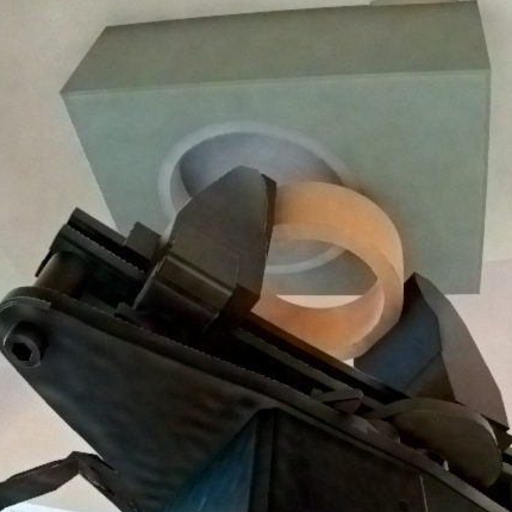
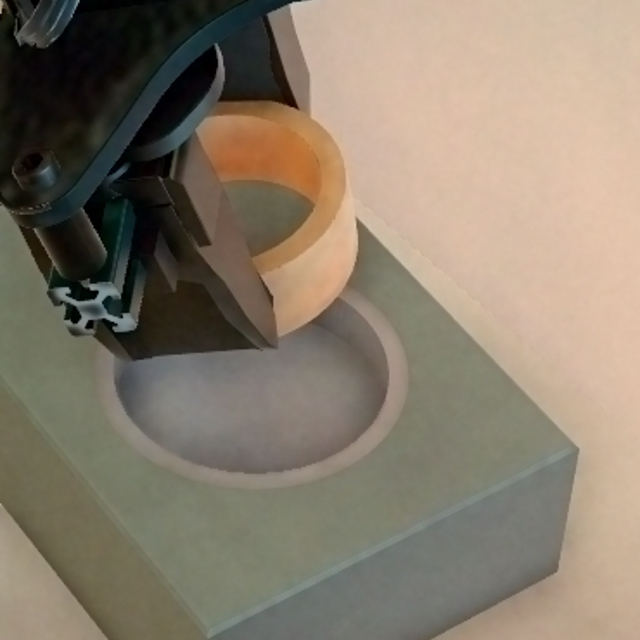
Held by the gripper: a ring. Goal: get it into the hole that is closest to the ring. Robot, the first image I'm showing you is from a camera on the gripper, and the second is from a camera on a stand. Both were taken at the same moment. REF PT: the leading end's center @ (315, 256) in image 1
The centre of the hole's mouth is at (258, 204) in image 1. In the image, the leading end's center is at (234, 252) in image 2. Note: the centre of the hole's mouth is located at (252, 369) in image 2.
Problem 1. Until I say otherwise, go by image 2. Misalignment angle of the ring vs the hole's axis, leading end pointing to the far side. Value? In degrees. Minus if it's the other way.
4
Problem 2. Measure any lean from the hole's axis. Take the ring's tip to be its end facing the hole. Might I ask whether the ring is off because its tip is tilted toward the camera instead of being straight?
No
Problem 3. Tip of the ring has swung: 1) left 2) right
2
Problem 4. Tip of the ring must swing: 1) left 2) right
1
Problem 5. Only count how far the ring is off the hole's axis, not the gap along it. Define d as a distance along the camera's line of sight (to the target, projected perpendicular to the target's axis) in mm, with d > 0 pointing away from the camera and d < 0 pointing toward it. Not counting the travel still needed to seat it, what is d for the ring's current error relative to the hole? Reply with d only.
15
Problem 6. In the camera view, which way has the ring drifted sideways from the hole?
To the left
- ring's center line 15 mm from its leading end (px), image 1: (308, 298)
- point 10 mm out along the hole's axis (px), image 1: (251, 234)
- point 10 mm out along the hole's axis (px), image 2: (254, 327)
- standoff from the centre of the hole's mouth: 12 mm
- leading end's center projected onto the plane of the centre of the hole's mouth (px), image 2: (232, 301)
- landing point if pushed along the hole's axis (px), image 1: (320, 221)
